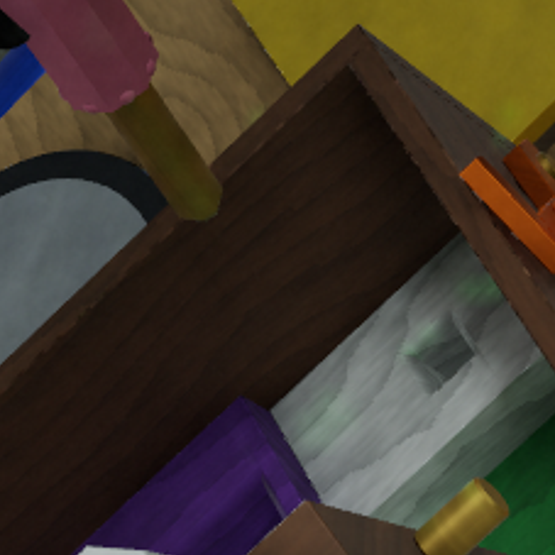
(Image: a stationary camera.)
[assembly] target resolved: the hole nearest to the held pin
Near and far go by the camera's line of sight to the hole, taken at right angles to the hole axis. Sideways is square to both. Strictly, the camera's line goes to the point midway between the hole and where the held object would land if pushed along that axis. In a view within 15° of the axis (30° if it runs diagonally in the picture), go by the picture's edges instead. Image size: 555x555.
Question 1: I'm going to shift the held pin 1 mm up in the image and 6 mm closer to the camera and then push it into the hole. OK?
No. That move goes the wrong way. Swing the held pin's rear end 13 degrees down in the image and 10 degrees farther from the camera, pivoting on its leading end. Shift the held pin 1 mm up in the image and 6 mm farther from the camera. Then guide it straight in.

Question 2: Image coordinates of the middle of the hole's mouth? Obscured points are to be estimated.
(439, 352)

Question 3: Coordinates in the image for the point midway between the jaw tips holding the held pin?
(67, 10)

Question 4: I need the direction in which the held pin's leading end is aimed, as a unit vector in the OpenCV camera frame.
[0.27, 0.51, 0.81]

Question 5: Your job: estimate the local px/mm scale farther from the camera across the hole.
5.7

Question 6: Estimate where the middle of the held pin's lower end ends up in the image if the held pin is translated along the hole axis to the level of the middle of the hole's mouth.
(460, 379)
